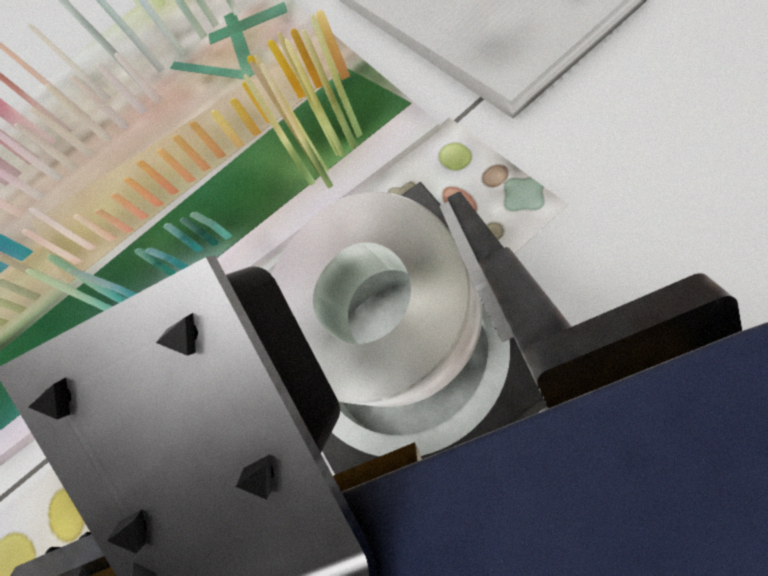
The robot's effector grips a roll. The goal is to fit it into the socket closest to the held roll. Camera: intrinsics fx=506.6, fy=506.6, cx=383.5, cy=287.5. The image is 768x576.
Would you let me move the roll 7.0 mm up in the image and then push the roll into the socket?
Not yet. That move goes the wrong way. Swing the roll's top 4 degrees right and 6 degrees up in the image, pivoting on its leading end. Move the roll 7.0 mm down in the image. Then push it straight in.
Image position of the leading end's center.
(389, 312)
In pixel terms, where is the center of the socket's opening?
(399, 346)
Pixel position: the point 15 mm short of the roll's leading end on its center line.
(375, 302)
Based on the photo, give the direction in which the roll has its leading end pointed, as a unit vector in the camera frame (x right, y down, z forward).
[0.31, 0.25, 0.92]
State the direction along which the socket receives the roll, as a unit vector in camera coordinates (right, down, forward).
[0.24, 0.37, 0.90]
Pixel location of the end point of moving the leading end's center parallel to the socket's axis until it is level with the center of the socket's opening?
(401, 328)
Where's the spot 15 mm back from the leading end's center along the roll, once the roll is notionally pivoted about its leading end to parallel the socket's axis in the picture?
(378, 297)
